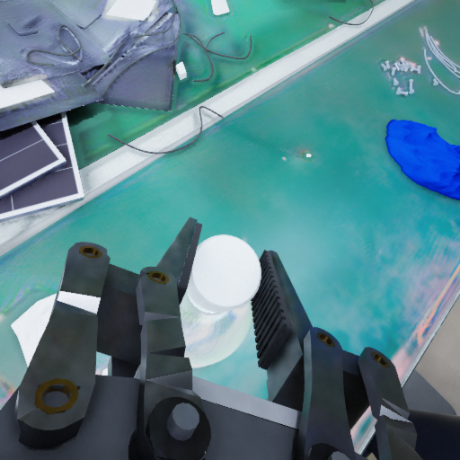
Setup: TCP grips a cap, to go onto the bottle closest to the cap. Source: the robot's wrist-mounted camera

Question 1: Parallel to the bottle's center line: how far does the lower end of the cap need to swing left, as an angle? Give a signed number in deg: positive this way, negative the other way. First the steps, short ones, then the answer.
Lower end at [218, 276]
10 mm back along its center line: [223, 272]
If it were straight, that would be at [221, 270]
The difference has a component of 2.3 px right
At about 2.08 px/mm, that's 2.3 / 2.08 = 1.1 mm
Its upper end leans asin(1.1 / 10) = 6° that way, so its lower end points left
So: -6

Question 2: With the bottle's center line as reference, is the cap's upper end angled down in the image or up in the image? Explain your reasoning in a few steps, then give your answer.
Lower end at [218, 276]
10 mm back along its center line: [223, 272]
If it were straight, that would be at [221, 270]
The difference has a component of 2.5 px down in the image
At about 2.01 px/mm, that's 2.5 / 2.01 = 1.2 mm
Its upper end leans asin(1.2 / 10) = 7° that way, so its lower end points up in the image
So: Down

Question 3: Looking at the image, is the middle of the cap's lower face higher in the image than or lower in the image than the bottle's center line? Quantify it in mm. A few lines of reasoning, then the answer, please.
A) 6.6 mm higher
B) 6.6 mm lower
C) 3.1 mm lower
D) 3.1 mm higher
Lower end at [218, 276], bottle at [211, 288]
Gap along the axis ≈ 37.7 mm
Pushed straight on, it lands at [210, 293]
Its miss has a component of 5.0 px down in the image
Scale that way ≈ 1.6 px/mm
Offset = 5.0 / 1.6 = 3.1 mm
So: C
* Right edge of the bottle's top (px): [235, 289]
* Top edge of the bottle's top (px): [212, 265]
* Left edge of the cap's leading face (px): [183, 273]
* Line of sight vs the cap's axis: 16 deg
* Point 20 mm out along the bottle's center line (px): [215, 279]
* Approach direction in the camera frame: [-0.16, 0.42, 0.89]
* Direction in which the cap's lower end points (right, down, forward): [-0.26, 0.29, 0.92]
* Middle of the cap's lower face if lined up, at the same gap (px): [219, 270]
